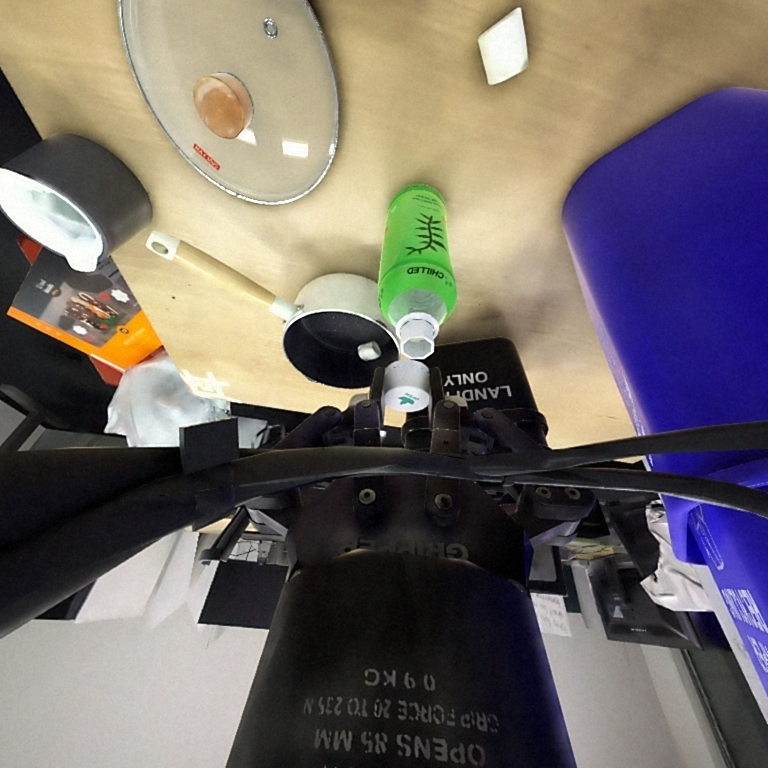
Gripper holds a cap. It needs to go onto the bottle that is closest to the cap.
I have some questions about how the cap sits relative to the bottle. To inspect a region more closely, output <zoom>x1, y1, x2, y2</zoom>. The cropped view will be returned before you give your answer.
<zoom>360, 300, 470, 410</zoom>
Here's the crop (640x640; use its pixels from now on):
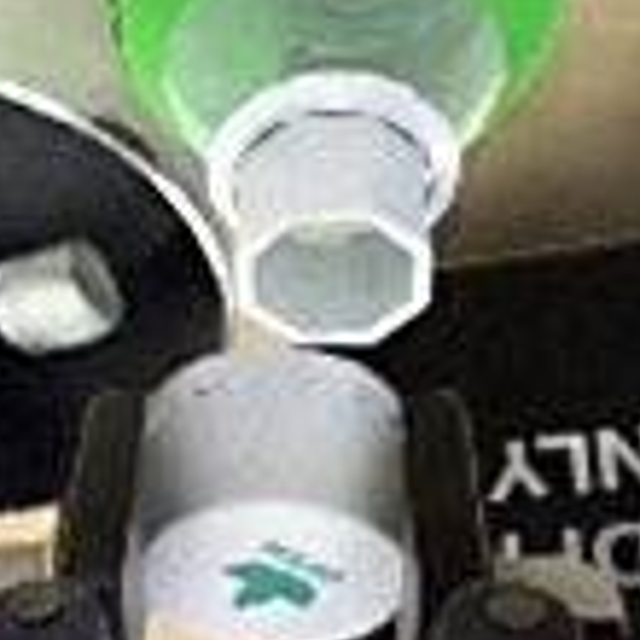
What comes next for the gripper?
Shift the cap 0.7 cm to the right and 0.3 cm further from the camera. Then guide it straight on.
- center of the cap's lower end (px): (274,430)
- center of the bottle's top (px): (332,279)
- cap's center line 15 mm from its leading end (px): (273,540)
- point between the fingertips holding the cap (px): (274,465)
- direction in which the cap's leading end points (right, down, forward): [0.05, -0.81, 0.58]
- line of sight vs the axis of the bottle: 47°
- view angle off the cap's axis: 52°
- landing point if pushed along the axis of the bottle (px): (277,264)
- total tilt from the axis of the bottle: 1°
